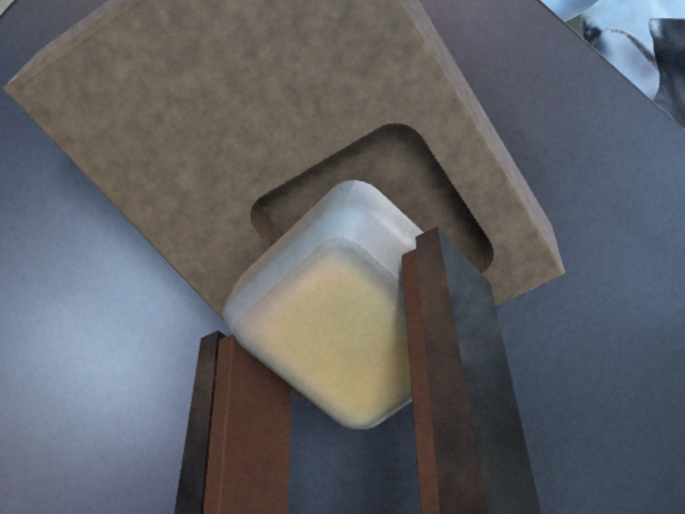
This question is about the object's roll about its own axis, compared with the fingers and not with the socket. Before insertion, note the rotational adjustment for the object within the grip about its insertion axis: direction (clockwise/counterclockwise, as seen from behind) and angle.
Clockwise, 14°

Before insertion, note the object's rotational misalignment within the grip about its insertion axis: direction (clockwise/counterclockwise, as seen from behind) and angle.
Counterclockwise, 14°

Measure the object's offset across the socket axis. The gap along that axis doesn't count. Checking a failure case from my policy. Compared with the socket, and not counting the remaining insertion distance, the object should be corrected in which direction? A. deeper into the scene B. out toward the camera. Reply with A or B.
B

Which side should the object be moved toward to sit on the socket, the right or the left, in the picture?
right

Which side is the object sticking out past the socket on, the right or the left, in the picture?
left

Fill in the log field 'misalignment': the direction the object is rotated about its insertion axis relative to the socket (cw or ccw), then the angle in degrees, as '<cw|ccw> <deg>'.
ccw 14

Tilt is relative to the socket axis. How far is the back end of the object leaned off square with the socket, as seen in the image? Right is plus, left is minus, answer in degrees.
-8°

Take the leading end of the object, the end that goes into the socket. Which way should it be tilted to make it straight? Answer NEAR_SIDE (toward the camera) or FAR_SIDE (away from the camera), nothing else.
NEAR_SIDE

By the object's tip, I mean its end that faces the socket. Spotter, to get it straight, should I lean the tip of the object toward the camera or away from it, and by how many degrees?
Toward the camera, 2°

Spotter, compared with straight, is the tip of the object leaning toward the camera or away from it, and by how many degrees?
Away from the camera, 2°
